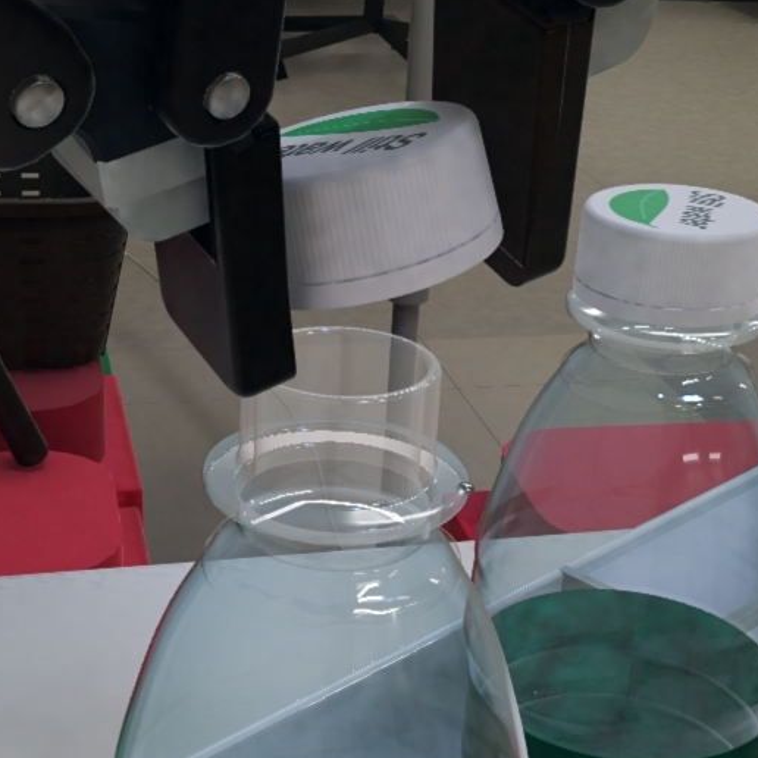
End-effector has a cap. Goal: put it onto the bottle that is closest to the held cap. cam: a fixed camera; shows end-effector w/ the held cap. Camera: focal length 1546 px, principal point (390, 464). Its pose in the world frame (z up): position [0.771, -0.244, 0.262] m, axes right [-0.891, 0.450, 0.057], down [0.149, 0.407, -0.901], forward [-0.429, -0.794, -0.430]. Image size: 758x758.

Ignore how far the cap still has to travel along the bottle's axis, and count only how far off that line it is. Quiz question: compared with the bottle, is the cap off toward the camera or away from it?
Away from it
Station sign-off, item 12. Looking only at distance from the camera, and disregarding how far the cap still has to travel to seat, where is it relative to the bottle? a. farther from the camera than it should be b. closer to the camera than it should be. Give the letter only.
a
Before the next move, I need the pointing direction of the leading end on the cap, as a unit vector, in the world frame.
[-0.23, 0.12, -0.97]
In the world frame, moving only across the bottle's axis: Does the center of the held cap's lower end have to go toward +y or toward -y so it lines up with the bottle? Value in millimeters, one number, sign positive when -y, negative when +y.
0.3
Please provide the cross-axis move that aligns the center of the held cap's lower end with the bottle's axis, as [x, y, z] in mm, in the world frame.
[3.4, -0.3, 0.0]
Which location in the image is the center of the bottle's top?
(341, 360)
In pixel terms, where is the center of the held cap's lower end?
(372, 259)
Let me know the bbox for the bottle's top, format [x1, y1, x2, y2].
[240, 324, 442, 400]
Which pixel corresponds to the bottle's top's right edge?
(442, 365)
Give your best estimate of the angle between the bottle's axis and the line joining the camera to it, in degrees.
68°
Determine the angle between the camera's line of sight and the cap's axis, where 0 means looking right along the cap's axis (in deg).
73°
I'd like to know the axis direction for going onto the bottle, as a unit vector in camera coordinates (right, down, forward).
[-0.06, 0.90, 0.43]
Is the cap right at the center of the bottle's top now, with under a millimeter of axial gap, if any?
no
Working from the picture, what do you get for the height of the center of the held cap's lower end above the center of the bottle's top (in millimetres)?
13.0 mm
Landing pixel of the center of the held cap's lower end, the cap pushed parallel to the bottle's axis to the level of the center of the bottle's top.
(366, 357)
